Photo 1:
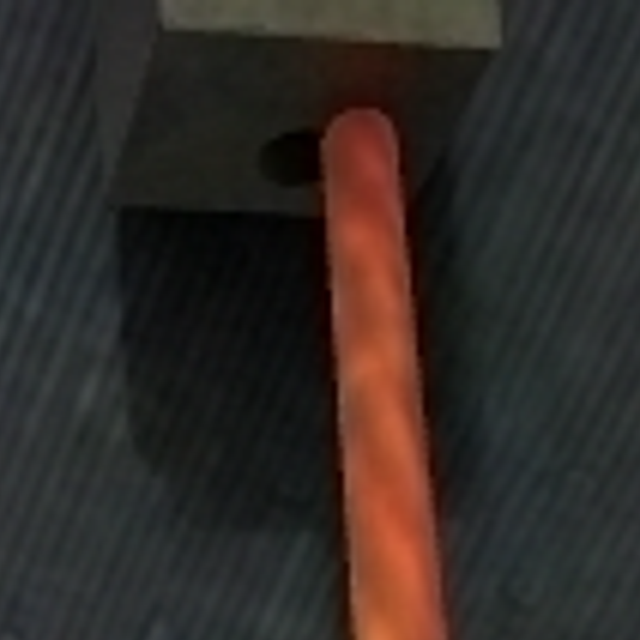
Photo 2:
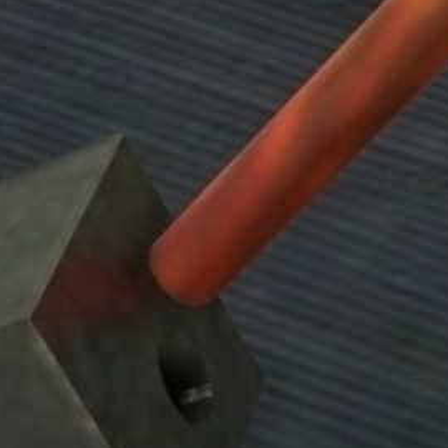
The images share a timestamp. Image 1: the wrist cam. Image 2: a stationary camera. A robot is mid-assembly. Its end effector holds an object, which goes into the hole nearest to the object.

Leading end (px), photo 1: [358, 140]
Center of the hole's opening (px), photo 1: [300, 158]
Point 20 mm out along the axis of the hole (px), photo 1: [310, 310]
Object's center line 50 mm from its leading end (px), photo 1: [380, 407]
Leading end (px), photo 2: [181, 273]
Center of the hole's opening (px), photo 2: [185, 376]
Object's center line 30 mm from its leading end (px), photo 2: [345, 105]
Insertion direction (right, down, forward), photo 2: [-0.85, 0.31, 0.43]
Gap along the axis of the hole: 4 mm
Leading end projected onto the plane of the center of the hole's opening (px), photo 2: [150, 284]
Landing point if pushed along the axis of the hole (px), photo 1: [356, 110]
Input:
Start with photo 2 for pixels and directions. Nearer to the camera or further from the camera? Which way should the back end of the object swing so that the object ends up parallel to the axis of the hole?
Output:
Further
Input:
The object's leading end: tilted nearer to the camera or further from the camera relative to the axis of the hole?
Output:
Further
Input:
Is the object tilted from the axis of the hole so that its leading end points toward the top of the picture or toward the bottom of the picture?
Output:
Down
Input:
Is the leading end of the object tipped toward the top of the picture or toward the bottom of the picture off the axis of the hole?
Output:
Down
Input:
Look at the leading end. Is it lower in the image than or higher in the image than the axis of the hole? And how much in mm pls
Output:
Higher, 10 mm
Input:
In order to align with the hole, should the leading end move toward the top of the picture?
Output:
No
